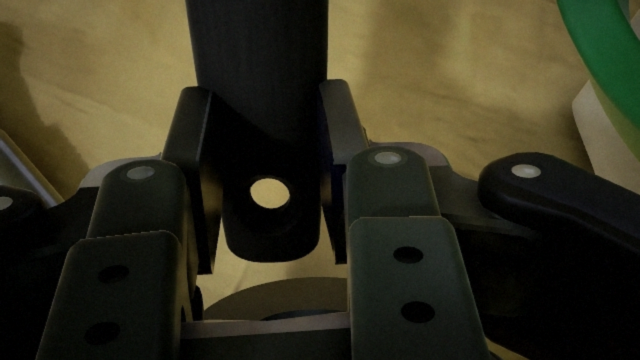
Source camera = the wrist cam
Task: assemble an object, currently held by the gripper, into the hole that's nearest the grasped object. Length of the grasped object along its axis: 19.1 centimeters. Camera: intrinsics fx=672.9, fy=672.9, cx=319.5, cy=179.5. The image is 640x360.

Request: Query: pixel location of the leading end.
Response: [273, 252]
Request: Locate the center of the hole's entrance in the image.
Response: [311, 330]
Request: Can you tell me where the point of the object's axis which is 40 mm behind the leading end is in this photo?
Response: [262, 79]
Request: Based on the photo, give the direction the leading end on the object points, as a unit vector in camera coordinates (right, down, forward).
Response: [0.03, 0.93, 0.38]
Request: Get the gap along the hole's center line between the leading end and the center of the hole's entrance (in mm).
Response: 21 mm
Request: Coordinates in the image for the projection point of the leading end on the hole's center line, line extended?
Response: [308, 250]
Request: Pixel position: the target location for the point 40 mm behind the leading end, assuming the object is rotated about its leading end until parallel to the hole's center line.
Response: [263, 75]
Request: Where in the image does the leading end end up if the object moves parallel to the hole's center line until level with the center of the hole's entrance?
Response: [278, 334]
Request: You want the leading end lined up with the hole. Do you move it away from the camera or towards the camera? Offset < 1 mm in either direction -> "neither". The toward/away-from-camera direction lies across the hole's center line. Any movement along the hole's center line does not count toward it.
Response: neither
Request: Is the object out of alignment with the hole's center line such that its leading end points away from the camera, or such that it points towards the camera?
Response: away
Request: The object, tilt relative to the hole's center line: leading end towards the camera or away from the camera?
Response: away
